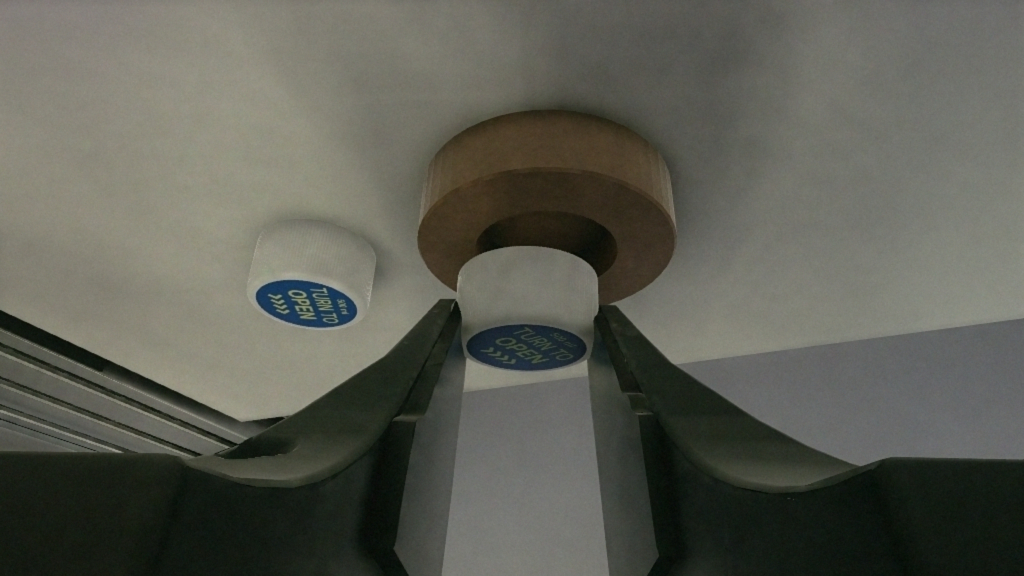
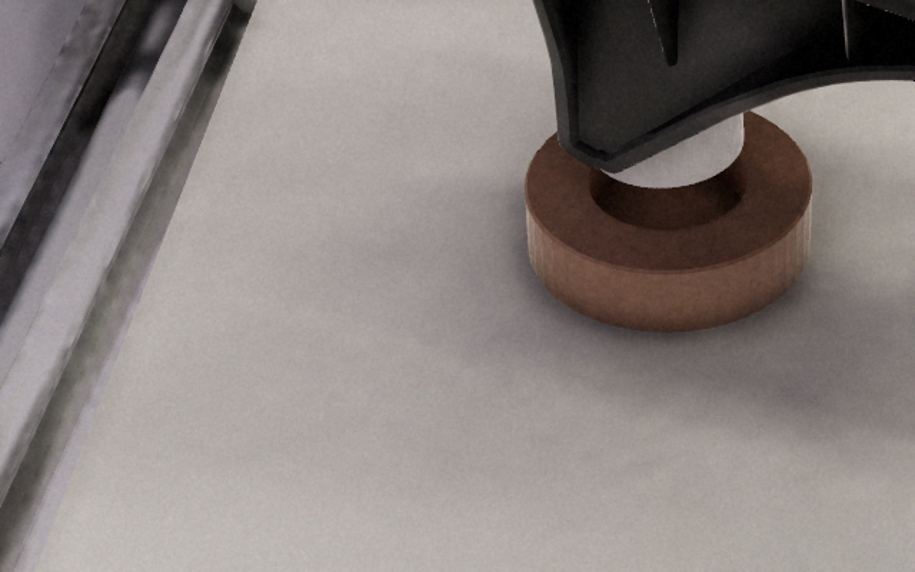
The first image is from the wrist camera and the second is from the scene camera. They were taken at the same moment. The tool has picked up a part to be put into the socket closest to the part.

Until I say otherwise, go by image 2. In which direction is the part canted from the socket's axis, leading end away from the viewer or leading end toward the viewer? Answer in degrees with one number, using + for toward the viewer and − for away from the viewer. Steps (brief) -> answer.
If it were straight, the part would be seen about 53° from end-on
It's seen about 54° from end-on
Its back end leans 54 - 53 = 1° away from the viewer, so its leading end points toward the viewer
Answer: +1

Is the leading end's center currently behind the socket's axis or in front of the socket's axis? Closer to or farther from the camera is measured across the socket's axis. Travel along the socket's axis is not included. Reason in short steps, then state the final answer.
Image 2: leading end at (666, 141), socket at (667, 179)
Image 1: leading end at (527, 281), socket at (545, 253)
Let g be the gap along the axis, d the offset away from image 2's camera, and s the offset to the right in image 2
s ≈ -0.1 mm
In image 2 it looks 7.4 mm out along the axis: 0.79 g + 0.62 d = 7.4
In image 1 it looks -4.0 mm across the axis (right is positive): -0.89 d - 0.45 s = -4.0
Solving: g = 5.8 mm, d = 4.5 mm
Answer: behind

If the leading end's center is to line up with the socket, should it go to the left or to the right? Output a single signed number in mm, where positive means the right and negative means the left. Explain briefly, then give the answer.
Leading end at (666, 141), socket at (667, 179)
Gap along the axis ≈ 5.8 mm
Pushed straight in, it lands at (666, 165)
Its miss has a component of 0.5 px to the left
Scale that way ≈ 5.12 px/mm
Offset = 0.5 / 5.12 = 0.1 mm
Answer: +0.1

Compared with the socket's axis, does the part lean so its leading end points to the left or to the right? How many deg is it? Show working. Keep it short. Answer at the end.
Leading end at (666, 141)
10 mm back along its center line: (663, 100)
If it were straight, that would be at (665, 100)
The difference has a component of 2.3 px to the left
At about 5.2 px/mm, that's 2.3 / 5.2 = 0.4 mm
Its back end leans asin(0.4 / 10) = 2° that way, so its leading end points to the right
Answer: right, 2 degrees

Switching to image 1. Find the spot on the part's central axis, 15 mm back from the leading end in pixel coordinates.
(526, 345)

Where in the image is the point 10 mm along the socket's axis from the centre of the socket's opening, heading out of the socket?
(545, 293)

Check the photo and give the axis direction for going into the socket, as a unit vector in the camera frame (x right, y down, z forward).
[0.03, -0.86, 0.51]

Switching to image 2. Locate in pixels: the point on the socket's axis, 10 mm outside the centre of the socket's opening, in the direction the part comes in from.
(666, 138)

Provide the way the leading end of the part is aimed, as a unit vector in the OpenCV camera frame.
[0.11, 0.77, 0.63]

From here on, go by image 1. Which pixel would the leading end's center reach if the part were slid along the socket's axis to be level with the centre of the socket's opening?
(527, 258)

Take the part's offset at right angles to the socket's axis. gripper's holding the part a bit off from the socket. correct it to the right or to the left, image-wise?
to the right
